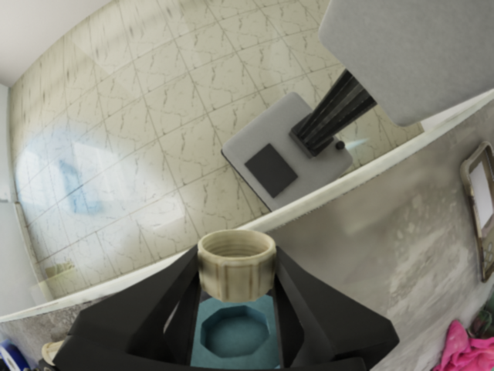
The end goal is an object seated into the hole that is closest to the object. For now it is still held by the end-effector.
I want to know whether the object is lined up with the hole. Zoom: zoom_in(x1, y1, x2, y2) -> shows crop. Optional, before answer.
zoom_in(170, 191, 350, 371)
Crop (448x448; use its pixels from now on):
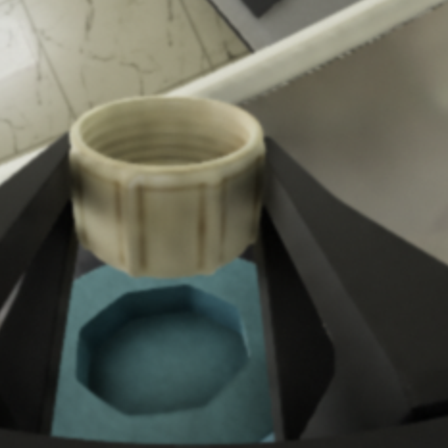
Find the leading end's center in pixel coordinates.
(167, 231)
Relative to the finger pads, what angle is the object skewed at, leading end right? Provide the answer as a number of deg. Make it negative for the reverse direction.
1.4
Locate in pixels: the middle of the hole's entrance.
(160, 344)
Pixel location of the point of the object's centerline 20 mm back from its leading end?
(166, 149)
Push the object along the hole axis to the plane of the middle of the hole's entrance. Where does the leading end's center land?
(188, 324)
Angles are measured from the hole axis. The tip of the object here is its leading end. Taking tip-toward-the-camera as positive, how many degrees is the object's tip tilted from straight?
4.2 degrees
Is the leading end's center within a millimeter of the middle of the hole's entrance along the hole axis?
No
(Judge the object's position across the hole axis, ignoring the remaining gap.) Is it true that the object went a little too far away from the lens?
Yes
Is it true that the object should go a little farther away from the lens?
No
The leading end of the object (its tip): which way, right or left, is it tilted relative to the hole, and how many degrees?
Left, 9.2°
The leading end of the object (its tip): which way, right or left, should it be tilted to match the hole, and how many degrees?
Right, 9.2°
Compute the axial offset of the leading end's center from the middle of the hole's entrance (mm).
31.6 mm
